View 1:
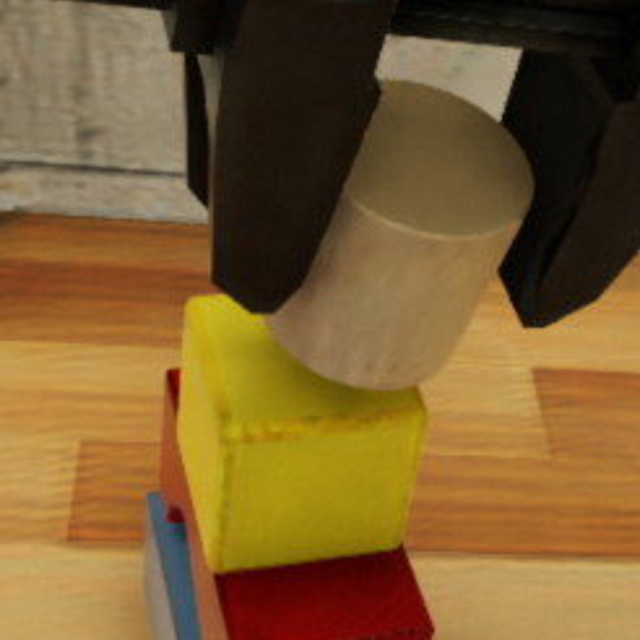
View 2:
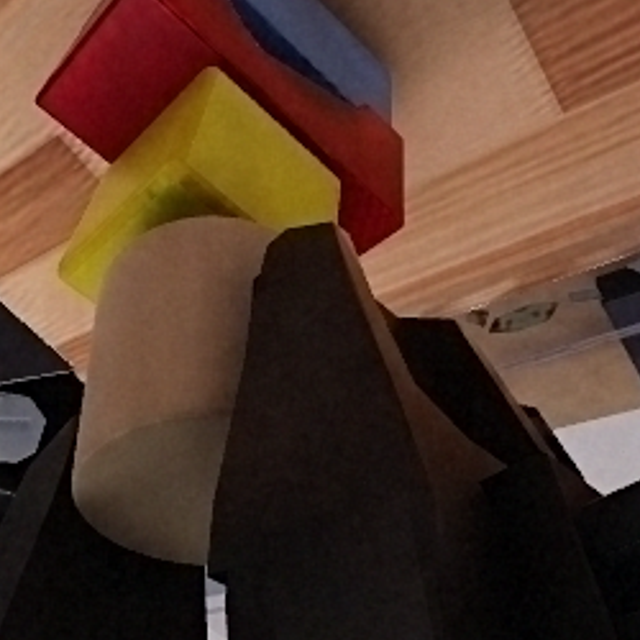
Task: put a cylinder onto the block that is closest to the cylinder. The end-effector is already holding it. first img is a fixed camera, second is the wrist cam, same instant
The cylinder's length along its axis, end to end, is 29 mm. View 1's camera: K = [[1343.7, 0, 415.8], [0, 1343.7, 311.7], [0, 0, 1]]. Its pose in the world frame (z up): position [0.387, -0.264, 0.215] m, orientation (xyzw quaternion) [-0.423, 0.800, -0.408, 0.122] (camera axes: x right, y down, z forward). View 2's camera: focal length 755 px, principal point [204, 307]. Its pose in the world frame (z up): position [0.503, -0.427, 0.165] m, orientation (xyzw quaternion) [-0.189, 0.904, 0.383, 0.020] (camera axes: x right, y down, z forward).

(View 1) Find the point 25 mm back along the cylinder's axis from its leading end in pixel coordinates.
[414, 176]

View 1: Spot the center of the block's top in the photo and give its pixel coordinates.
[304, 350]

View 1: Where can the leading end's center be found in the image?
[358, 309]

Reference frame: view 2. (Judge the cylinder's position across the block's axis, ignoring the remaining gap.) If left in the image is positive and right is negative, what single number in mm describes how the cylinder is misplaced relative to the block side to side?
-4 mm

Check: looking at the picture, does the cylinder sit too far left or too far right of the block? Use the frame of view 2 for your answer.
Too far right

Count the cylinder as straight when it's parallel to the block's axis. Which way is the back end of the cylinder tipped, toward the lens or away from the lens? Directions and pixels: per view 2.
Toward the lens

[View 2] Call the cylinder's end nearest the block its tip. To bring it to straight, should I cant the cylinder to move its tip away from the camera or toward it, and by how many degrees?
Tip toward the camera, 3°

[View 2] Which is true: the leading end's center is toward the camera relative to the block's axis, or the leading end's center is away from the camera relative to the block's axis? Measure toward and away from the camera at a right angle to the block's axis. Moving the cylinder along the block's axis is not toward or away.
toward

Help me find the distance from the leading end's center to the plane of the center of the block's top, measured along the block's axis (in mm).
7 mm

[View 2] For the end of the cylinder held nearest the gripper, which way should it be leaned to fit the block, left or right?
left

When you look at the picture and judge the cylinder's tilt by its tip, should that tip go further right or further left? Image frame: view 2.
The tip should go further right.

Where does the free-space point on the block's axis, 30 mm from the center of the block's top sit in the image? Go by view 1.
[327, 174]

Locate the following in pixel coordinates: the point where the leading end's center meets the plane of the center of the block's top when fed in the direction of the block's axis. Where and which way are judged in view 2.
[220, 268]

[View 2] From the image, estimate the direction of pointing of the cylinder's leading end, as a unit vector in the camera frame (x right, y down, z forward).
[-0.01, -0.69, 0.73]

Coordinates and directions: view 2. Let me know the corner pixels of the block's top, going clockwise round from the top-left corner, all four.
[50, 281], [167, 166], [331, 298], [200, 384]

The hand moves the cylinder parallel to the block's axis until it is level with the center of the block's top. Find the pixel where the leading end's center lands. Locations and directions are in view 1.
[352, 348]

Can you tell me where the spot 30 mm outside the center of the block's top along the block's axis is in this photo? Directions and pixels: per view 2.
[133, 467]

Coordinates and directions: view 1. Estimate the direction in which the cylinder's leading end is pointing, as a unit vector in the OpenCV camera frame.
[-0.31, 0.66, 0.68]

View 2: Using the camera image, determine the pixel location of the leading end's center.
[211, 304]

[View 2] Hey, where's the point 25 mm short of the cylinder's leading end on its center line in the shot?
[214, 468]

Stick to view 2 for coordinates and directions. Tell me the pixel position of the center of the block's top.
[185, 289]

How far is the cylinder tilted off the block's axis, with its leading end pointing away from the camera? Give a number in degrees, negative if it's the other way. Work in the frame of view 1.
5

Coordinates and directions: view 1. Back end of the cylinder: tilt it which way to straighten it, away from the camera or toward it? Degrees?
Away from the camera, 5°
